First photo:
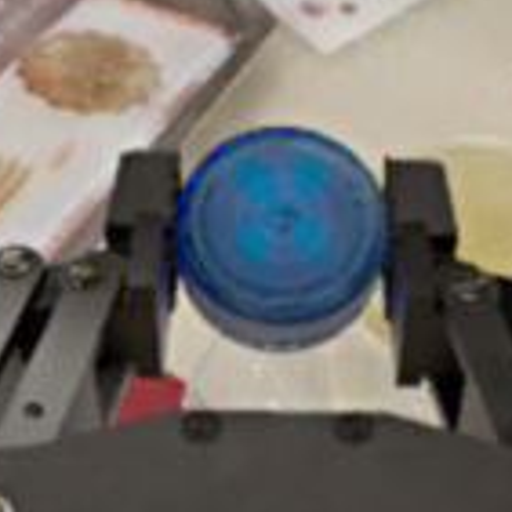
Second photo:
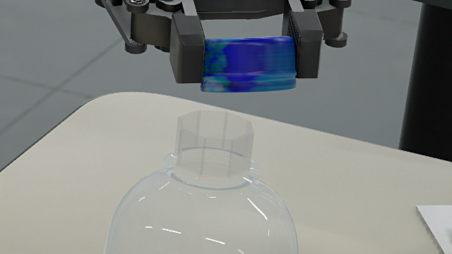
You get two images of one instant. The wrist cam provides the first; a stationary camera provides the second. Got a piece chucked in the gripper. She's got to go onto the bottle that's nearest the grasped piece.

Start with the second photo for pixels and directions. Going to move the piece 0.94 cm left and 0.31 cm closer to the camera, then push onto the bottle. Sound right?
No. Swing the piece's top 8° right and 19° closer to the camera, pivoting on its leading end. Then make that move, and push it straight on.

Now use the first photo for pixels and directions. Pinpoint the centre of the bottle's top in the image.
(343, 296)

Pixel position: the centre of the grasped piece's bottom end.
(279, 257)

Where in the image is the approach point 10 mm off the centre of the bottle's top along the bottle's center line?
(342, 258)

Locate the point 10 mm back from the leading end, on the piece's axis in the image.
(281, 235)

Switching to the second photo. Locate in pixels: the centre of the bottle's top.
(215, 125)

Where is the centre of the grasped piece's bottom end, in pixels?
(248, 90)

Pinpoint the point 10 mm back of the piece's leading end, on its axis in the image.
(247, 59)

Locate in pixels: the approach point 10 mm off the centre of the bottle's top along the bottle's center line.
(218, 96)

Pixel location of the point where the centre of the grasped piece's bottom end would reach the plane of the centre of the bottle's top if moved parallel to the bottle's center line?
(244, 124)

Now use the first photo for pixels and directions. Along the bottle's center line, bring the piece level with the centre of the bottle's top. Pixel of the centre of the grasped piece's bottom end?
(283, 304)

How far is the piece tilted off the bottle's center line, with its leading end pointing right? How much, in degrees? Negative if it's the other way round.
-4

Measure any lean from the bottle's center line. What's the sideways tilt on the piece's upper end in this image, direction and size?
Right, 4°

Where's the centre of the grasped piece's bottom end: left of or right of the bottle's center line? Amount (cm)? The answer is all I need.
0.98 cm left
